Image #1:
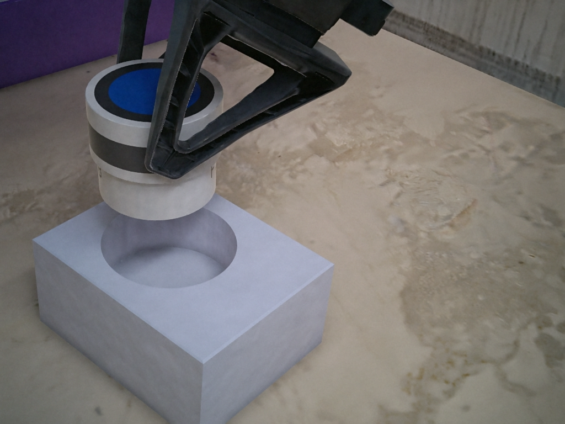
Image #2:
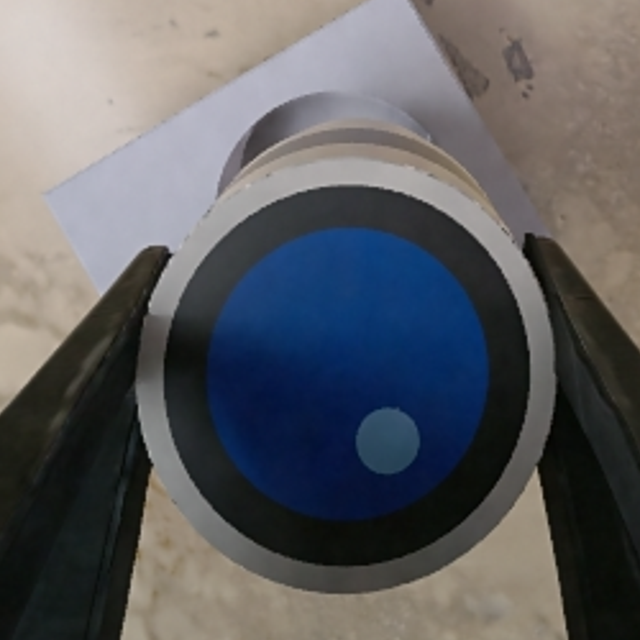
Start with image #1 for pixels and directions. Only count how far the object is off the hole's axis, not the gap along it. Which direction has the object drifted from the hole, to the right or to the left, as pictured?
It has drifted to the left.

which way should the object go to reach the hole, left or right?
right

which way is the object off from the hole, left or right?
left

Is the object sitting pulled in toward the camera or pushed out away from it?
Pushed out away from the camera, 4.8 mm.

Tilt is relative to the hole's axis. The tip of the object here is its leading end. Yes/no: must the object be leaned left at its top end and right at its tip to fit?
no

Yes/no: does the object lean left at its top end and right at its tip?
yes
